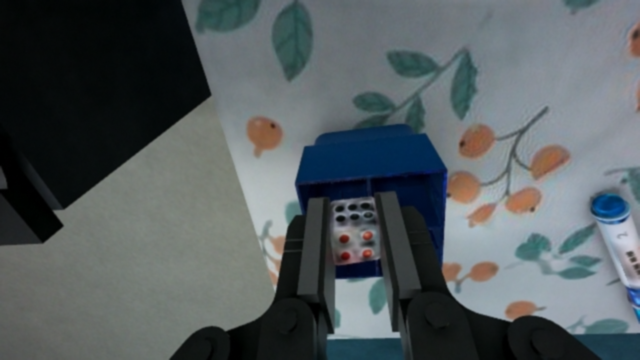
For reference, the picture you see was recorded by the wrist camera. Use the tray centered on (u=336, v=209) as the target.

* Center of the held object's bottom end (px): (353, 215)
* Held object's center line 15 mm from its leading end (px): (355, 245)
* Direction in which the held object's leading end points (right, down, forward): [0.06, -0.54, 0.84]
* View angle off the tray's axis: 38 deg
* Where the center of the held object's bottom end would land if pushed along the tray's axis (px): (352, 188)

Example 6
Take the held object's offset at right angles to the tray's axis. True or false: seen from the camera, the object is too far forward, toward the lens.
True

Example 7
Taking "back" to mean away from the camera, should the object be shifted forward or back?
back

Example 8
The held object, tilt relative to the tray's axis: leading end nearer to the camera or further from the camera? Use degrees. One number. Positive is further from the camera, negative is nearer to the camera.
0

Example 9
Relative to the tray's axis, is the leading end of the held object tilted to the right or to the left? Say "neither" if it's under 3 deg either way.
neither

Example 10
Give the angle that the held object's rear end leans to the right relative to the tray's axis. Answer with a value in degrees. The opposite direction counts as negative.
0
